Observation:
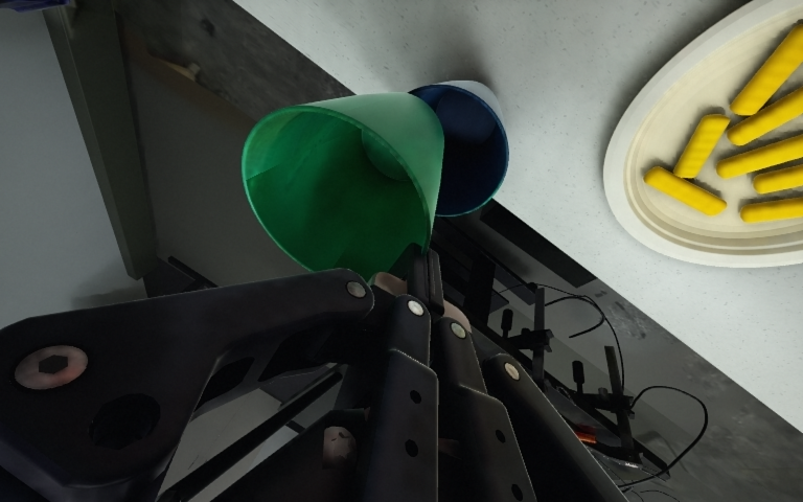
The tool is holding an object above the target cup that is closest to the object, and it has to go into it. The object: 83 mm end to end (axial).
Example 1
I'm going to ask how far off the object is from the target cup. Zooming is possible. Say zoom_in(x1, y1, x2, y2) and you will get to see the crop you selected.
zoom_in(230, 0, 550, 320)
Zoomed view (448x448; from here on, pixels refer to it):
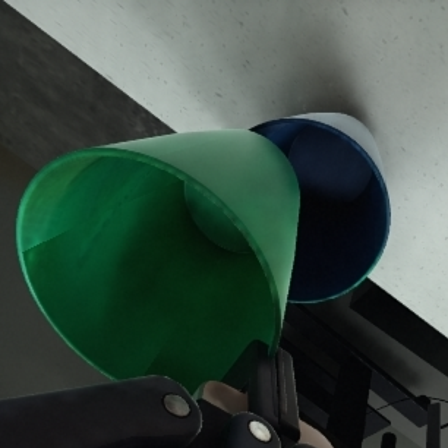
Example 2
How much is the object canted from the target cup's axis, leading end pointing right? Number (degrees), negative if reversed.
-2
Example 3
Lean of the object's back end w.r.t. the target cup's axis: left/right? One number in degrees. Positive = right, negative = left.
+2
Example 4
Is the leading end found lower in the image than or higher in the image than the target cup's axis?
higher
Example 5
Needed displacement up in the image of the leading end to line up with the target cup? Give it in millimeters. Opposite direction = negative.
-9.1
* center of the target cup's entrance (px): [291, 223]
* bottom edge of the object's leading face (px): [239, 252]
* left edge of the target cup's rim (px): [208, 210]
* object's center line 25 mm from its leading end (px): [217, 219]
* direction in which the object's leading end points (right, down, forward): [0.32, -0.61, 0.72]
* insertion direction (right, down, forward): [0.35, -0.61, 0.71]
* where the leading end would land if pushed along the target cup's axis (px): [241, 194]
